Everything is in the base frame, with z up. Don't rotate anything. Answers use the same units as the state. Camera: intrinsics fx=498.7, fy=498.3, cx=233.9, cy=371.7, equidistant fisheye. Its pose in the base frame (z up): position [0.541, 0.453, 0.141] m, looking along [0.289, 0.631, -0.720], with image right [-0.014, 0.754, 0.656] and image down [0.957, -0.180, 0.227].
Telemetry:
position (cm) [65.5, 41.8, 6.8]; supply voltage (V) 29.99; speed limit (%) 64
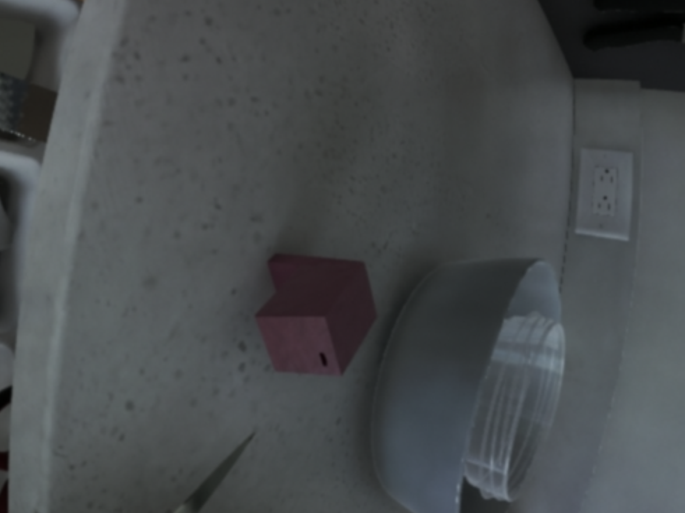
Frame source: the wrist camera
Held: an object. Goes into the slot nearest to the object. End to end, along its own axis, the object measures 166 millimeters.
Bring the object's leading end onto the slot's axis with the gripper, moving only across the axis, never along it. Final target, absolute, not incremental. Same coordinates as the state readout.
[65.3, 41.9, 7.4]
